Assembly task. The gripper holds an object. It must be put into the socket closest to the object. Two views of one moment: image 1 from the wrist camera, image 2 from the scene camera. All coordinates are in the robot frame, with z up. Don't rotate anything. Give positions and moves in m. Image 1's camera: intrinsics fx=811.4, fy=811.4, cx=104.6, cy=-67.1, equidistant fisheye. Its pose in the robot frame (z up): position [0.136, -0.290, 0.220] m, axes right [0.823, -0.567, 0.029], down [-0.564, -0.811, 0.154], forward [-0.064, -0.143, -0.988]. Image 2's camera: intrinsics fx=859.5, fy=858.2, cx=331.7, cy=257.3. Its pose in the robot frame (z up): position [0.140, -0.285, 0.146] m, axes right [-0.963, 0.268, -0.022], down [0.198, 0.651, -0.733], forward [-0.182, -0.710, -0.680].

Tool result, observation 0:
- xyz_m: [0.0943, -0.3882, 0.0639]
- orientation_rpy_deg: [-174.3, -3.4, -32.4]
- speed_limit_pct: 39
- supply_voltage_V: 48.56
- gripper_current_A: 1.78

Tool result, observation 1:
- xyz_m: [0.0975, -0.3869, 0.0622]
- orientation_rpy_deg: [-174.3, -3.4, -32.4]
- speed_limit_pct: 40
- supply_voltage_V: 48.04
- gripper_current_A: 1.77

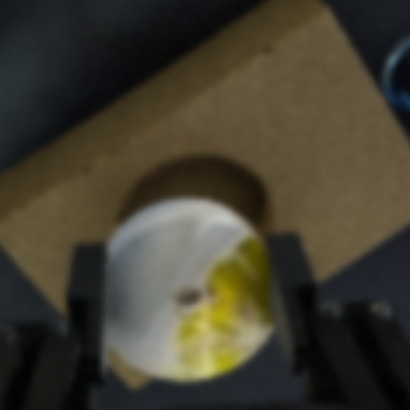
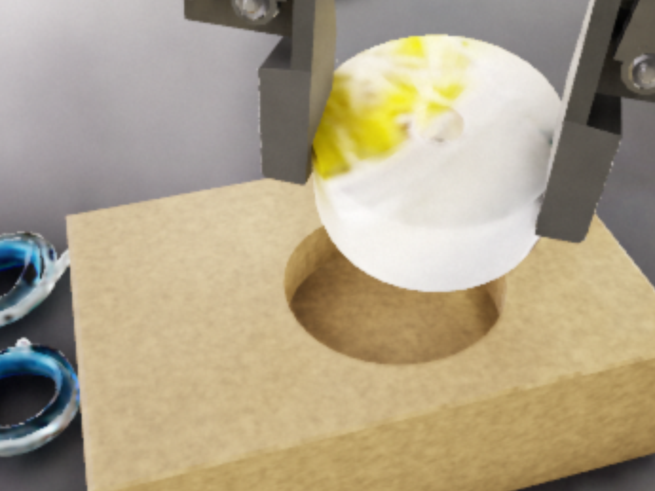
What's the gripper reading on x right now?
0.0975 m
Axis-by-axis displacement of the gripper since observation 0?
[0.0032, 0.0013, -0.0017]
